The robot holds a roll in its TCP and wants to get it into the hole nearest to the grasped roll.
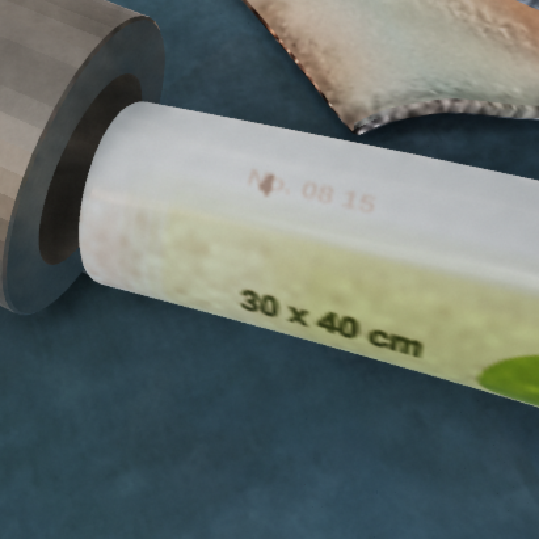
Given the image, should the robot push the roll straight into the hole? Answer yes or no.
No. Tilt the roll's back end 10° down in the image and 4° farther from the camera, pivoting on its leading end. Move the roll 2 mm up in the image. Then guide it straight in.
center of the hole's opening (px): (93, 170)
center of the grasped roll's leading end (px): (116, 191)
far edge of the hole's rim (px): (119, 182)
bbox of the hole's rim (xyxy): [38, 73, 141, 264]
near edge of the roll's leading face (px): (83, 178)
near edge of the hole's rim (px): (61, 155)
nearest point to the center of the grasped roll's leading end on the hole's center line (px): (120, 182)
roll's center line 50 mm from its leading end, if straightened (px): (344, 294)
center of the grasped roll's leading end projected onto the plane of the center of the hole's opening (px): (89, 179)
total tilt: 11°
